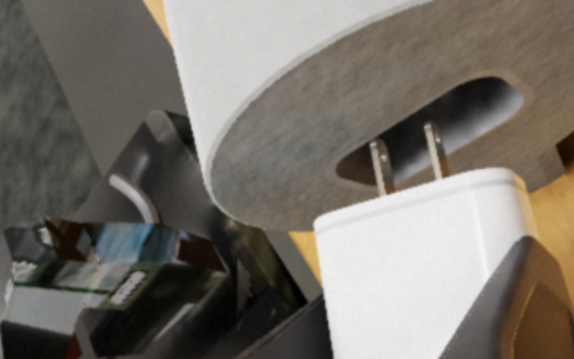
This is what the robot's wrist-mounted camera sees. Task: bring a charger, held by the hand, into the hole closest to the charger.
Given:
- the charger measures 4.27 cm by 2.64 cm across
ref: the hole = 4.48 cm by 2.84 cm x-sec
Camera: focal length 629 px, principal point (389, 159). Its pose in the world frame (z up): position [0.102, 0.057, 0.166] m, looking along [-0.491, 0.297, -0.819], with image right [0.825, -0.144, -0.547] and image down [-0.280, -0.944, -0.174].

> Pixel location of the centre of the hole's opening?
(429, 137)

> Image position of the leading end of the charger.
(403, 131)

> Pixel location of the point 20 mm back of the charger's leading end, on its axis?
(422, 221)

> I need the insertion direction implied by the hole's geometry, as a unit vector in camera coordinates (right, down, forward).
[-0.32, -0.86, 0.40]

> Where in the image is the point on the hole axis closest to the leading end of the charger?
(431, 142)

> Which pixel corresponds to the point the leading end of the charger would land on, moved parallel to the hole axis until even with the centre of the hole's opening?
(401, 126)

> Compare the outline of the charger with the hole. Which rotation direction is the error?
Clockwise

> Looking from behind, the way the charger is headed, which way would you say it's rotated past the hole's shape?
Clockwise.

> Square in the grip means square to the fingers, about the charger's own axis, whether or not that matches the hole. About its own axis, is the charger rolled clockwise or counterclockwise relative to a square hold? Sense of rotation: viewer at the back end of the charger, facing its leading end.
clockwise

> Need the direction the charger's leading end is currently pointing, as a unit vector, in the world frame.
[-0.04, 1.00, 0.02]

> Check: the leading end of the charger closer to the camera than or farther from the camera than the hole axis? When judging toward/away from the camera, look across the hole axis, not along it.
closer

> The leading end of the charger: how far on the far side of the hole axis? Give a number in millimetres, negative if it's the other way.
-11

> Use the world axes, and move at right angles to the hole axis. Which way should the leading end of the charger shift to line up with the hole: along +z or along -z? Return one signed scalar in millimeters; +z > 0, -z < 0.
-12

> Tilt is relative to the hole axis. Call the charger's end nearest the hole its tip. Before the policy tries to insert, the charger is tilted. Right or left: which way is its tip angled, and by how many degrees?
Right, 9 degrees

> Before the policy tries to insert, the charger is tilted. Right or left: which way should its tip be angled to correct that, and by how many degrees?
Left, 9 degrees

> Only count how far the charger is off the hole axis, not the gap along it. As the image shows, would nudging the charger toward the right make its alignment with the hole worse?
No

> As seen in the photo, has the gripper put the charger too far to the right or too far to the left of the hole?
It has put it too far to the left.

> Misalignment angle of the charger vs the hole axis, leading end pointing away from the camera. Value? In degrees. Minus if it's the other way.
-5

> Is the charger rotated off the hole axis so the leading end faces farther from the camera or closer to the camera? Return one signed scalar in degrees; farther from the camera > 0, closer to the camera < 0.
-5

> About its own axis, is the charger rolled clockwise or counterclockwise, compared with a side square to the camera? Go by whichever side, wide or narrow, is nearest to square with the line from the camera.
counterclockwise
